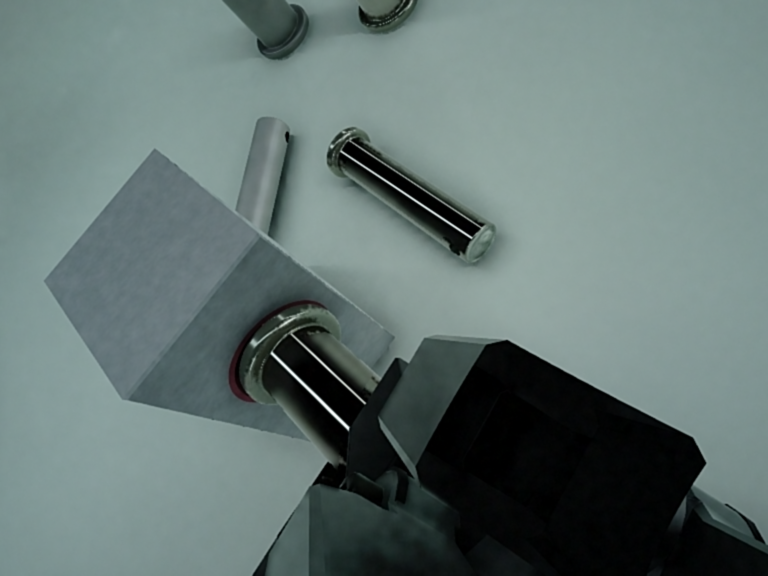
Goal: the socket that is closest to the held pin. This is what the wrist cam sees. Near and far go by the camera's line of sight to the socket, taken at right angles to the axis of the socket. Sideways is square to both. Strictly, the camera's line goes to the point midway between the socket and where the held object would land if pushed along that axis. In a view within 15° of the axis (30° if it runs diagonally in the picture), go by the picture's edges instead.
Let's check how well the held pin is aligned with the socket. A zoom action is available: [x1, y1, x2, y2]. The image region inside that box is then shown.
[130, 200, 360, 430]
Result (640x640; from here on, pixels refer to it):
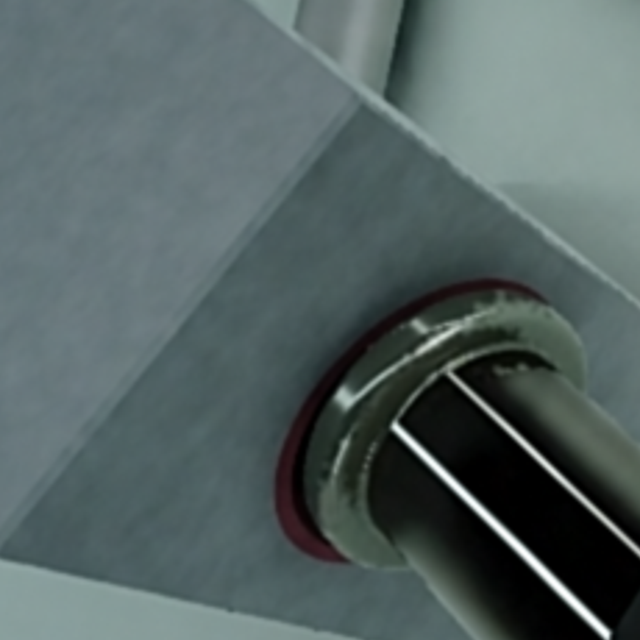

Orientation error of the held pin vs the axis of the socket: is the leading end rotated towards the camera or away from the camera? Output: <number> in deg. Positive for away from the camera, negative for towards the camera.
3

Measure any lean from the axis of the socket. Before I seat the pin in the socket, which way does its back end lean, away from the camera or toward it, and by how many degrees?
Toward the camera, by 3 degrees.

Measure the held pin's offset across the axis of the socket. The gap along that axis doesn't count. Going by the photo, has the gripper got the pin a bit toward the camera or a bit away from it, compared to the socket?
A bit toward the camera, 4.1 mm.

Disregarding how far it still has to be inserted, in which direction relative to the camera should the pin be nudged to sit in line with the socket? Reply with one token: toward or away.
away
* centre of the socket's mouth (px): [428, 424]
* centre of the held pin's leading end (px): [439, 418]
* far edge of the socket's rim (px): [487, 482]
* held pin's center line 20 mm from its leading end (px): [581, 561]
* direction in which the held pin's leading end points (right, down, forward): [-0.66, -0.49, 0.58]
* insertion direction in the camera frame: [-0.68, -0.51, 0.53]
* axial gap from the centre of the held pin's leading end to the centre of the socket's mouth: 3.3 mm
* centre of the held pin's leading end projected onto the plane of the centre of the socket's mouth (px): [417, 396]
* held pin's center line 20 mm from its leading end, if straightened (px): [588, 564]
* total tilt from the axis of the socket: 3 degrees
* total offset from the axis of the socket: 4.2 mm
